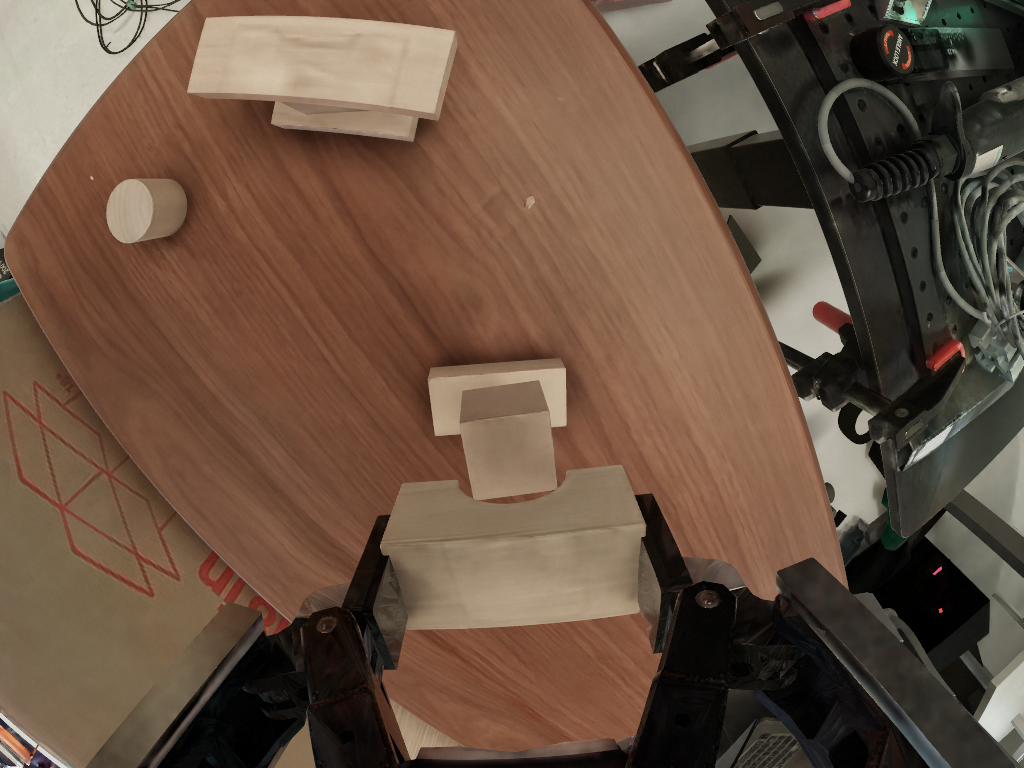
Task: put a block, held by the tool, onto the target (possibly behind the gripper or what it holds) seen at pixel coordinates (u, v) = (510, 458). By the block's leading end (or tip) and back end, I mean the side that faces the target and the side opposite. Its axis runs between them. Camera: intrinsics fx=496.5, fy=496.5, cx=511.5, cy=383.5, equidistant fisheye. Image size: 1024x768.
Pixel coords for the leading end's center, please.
[515, 518]
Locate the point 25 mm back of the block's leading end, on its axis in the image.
[516, 575]
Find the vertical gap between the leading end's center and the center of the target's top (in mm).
26.1 mm
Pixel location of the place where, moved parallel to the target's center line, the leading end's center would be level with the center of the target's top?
[510, 472]
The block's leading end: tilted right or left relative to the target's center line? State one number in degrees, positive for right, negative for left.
3
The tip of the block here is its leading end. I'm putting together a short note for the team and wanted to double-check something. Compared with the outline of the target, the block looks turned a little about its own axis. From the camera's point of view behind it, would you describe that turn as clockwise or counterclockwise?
Clockwise
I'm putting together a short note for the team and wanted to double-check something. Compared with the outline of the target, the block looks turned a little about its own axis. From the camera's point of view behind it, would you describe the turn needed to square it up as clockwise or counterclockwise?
Counterclockwise
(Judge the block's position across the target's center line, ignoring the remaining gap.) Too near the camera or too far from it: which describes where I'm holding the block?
Too far from it.
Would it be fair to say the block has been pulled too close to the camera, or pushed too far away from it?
pushed
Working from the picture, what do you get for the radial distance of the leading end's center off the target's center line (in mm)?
5.1 mm
